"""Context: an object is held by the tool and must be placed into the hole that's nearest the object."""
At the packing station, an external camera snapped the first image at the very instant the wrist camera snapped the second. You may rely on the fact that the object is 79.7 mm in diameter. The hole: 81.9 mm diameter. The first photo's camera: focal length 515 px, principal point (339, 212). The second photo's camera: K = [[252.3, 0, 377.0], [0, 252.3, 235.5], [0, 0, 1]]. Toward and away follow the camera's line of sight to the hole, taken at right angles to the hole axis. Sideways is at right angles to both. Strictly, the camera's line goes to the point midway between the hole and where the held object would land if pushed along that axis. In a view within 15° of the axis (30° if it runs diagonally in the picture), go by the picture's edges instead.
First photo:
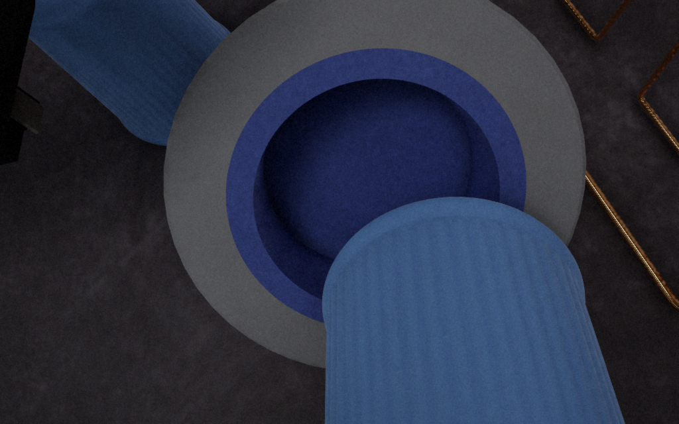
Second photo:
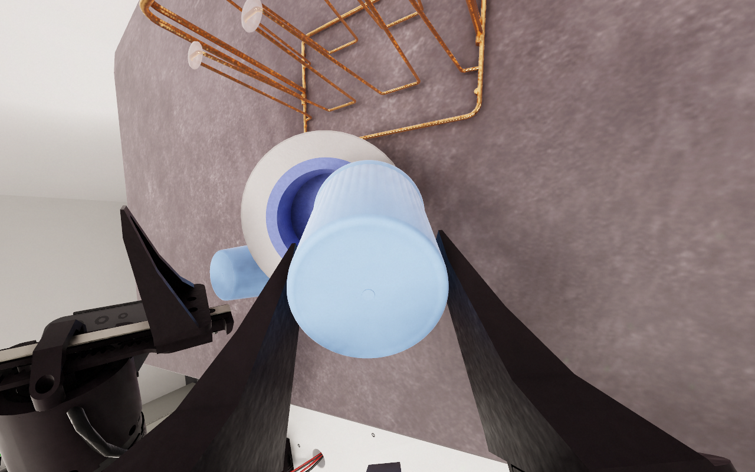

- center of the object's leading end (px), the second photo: (369, 217)
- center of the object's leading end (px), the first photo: (448, 309)

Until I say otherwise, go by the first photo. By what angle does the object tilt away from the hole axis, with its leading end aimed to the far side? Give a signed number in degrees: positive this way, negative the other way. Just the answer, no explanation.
-2
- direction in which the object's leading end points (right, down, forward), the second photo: [-0.03, -0.32, 0.95]
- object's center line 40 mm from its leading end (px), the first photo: (463, 411)
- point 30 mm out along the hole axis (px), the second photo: (320, 225)
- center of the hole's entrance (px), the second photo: (327, 220)

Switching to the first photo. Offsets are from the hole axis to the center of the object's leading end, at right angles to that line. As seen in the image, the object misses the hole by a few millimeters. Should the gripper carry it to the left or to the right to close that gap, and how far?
To the left, 9.9 mm

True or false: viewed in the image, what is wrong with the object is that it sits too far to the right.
True

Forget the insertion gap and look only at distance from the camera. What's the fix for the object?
Move it toward the camera.
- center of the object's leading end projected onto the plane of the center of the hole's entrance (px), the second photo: (369, 214)

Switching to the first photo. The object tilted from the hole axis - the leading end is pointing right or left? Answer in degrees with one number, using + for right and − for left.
+9

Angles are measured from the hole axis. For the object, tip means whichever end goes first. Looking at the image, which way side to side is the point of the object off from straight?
Right
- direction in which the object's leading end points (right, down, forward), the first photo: [0.10, -0.46, 0.88]
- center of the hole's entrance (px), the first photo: (377, 204)
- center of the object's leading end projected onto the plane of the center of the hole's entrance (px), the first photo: (434, 274)
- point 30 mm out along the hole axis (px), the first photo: (388, 244)
